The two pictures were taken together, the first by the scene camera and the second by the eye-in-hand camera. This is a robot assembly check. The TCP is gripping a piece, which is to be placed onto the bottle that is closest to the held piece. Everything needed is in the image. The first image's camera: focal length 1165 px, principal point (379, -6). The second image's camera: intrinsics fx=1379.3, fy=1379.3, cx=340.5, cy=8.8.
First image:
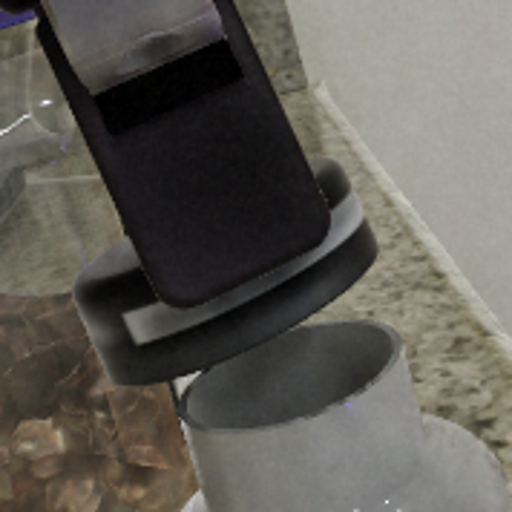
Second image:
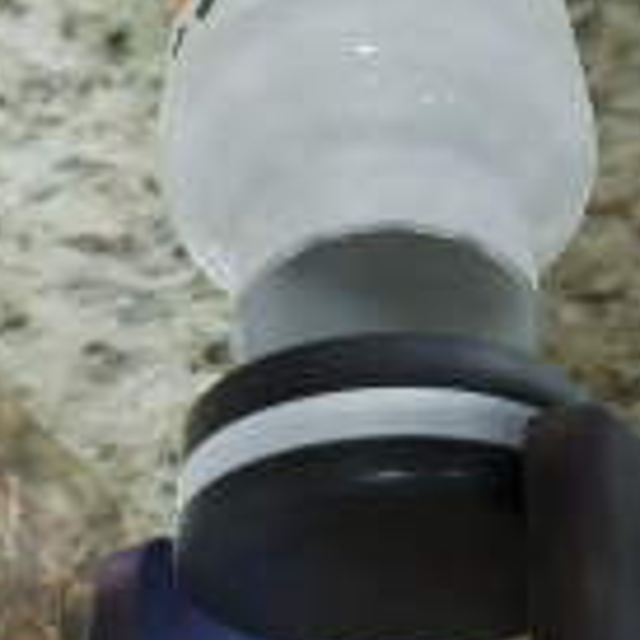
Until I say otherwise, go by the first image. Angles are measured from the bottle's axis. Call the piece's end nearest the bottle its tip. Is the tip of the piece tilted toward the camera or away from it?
toward

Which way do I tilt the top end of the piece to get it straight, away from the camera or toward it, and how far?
Toward the camera, 6 degrees

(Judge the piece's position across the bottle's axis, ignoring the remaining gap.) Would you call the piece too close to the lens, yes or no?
No

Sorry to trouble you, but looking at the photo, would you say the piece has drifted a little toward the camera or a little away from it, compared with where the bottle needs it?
away

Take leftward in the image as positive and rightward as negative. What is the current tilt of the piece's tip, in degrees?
-8°

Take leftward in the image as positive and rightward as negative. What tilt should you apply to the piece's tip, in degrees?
8°

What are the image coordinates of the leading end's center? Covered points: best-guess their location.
(247, 309)

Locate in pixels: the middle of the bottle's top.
(290, 371)

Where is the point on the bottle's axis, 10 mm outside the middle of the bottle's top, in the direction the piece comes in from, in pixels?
(271, 303)

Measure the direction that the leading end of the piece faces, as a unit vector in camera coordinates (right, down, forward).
[0.40, 0.91, 0.04]

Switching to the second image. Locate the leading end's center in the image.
(389, 437)

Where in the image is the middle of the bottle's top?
(386, 333)

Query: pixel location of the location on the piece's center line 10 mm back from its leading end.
(393, 539)

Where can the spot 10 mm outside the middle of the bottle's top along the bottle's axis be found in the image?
(391, 415)

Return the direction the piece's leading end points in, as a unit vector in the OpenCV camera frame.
[-0.02, -0.72, 0.69]

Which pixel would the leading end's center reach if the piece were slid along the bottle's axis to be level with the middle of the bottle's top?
(384, 360)

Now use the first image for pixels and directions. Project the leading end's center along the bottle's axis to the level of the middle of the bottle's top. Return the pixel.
(265, 373)
